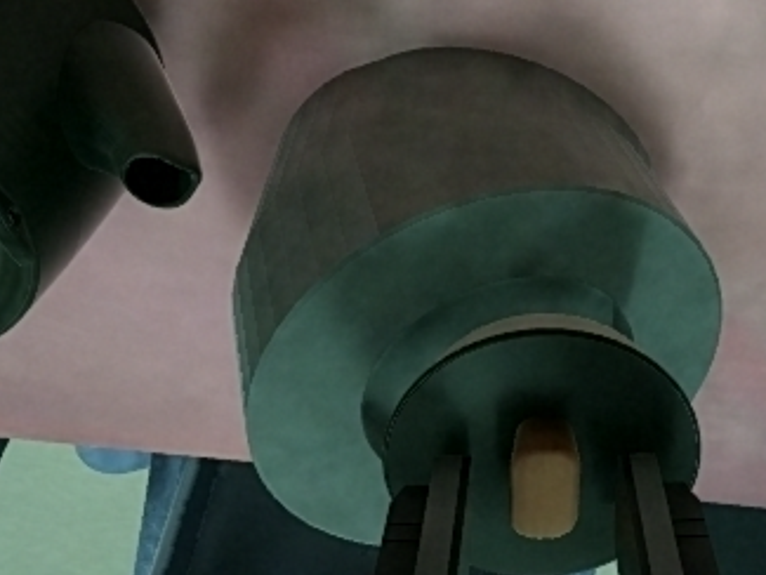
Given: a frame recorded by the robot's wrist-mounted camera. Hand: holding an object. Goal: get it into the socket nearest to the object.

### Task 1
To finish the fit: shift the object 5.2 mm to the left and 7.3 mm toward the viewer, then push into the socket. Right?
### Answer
Not yet. That move goes the wrong way. Swing the object's tail end 14° to the right and 13° away from the viewer, pivoting on its leading end. Move the object 5.2 mm to the left and 7.3 mm away from the viewer. Then slide it straight in.
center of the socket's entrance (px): (503, 386)
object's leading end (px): (542, 415)
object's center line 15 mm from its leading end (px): (544, 468)
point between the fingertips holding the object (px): (545, 517)
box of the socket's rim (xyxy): [361, 276, 633, 483]
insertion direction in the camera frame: [-0.36, -0.54, 0.76]
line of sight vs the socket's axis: 49°
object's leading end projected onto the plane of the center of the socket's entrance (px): (517, 355)
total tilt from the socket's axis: 19°
